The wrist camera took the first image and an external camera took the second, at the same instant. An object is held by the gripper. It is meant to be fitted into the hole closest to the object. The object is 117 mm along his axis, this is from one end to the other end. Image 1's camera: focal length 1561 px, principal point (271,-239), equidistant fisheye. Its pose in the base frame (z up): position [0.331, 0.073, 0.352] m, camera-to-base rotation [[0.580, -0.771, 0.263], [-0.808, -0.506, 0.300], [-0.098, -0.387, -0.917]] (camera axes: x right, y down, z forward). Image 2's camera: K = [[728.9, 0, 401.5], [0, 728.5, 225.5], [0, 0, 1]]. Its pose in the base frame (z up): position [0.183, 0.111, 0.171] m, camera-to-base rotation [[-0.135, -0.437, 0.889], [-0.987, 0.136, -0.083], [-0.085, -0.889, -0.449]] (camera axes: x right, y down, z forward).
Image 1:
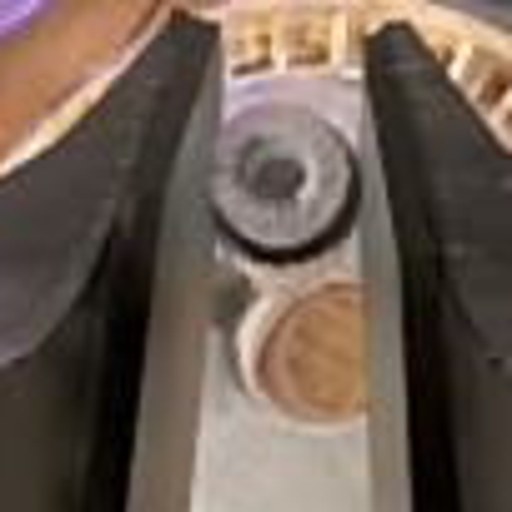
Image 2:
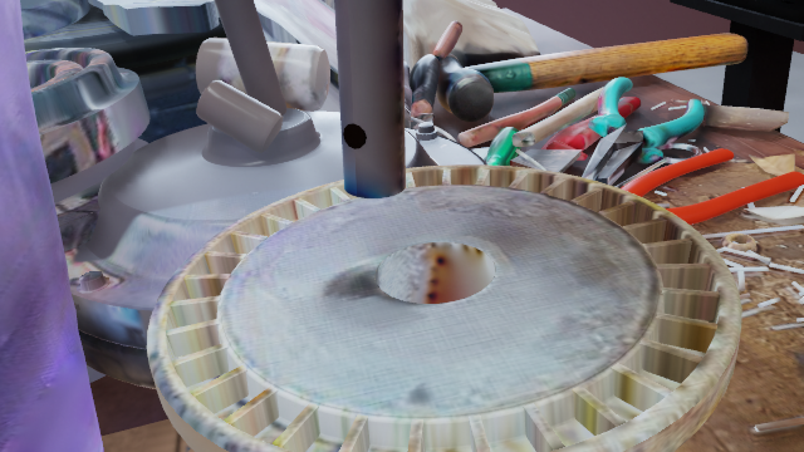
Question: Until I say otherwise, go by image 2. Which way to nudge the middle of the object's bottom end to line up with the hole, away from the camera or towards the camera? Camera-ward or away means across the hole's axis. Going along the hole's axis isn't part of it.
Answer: towards

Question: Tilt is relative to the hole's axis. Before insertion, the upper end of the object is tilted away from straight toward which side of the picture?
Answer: Right

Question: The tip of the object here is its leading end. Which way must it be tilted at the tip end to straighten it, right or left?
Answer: right

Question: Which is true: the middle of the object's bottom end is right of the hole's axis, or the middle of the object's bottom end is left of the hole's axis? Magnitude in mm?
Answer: 11.8 mm left

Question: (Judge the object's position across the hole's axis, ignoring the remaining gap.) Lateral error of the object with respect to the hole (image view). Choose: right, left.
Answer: Left
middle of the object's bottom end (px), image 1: (288,258)
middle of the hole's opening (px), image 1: (316,348)
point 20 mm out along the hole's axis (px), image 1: (307,346)
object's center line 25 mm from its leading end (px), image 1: (287,246)
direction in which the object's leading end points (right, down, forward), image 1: [0.02, 0.38, 0.93]
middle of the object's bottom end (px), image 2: (375,187)
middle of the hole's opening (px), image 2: (435,270)
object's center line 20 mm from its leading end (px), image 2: (372,101)
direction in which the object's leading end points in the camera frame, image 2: [0.02, 0.91, 0.41]
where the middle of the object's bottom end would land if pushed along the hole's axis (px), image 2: (382,257)
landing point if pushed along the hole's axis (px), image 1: (297,266)

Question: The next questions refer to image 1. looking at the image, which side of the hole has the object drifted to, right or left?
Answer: left

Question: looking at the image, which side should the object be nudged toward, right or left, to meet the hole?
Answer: right
